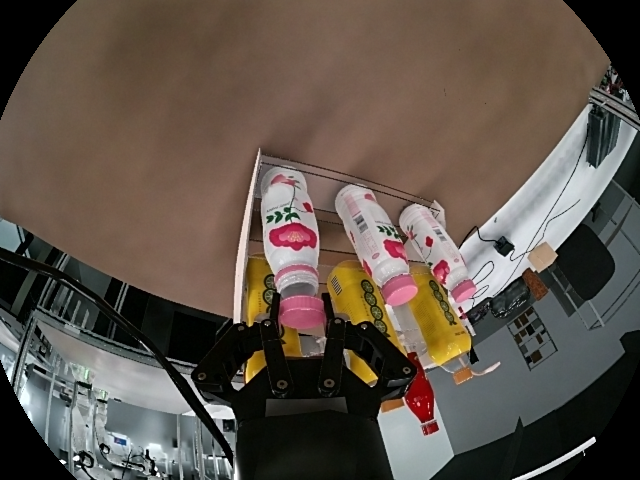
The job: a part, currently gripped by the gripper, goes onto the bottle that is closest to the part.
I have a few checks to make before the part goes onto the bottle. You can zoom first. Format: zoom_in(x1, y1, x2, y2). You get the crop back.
zoom_in(250, 250, 350, 350)
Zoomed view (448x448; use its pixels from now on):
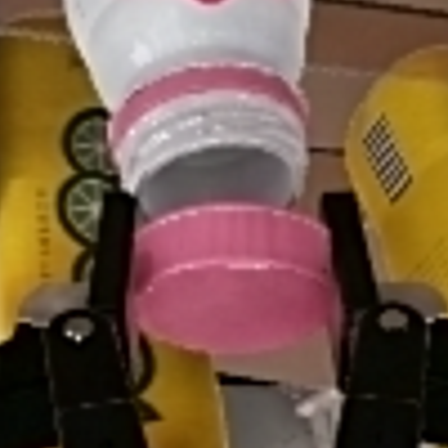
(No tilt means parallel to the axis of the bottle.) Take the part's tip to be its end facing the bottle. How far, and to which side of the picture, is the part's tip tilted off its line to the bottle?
7° to the right
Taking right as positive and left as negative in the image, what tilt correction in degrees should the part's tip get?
-7°
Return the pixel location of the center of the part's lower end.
[232, 258]
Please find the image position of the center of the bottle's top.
[219, 193]
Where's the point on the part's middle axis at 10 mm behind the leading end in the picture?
[233, 304]
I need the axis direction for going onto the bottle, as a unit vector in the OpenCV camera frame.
[-0.19, -0.67, 0.72]
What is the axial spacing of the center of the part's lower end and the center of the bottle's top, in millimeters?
12.9
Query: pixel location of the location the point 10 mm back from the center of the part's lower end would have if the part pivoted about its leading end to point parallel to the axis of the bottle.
[240, 303]
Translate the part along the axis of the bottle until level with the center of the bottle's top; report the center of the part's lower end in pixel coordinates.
[223, 204]
